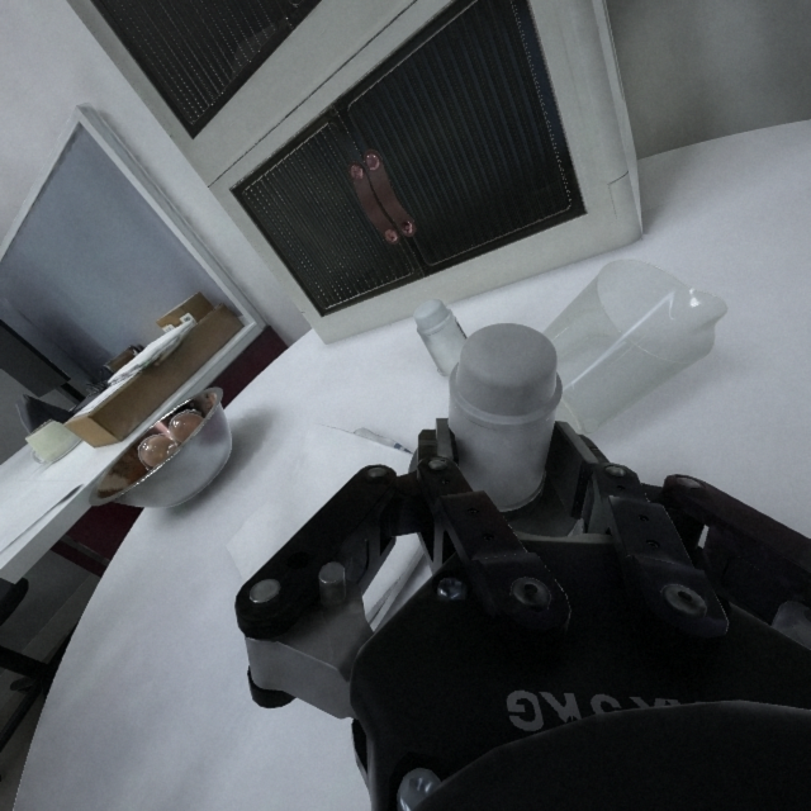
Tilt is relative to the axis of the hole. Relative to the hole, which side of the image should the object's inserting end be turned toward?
Right

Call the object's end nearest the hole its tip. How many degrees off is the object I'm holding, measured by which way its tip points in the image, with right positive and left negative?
-3.4°

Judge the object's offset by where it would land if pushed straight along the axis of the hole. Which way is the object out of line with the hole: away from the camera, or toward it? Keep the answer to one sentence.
It is out of line away from the camera.
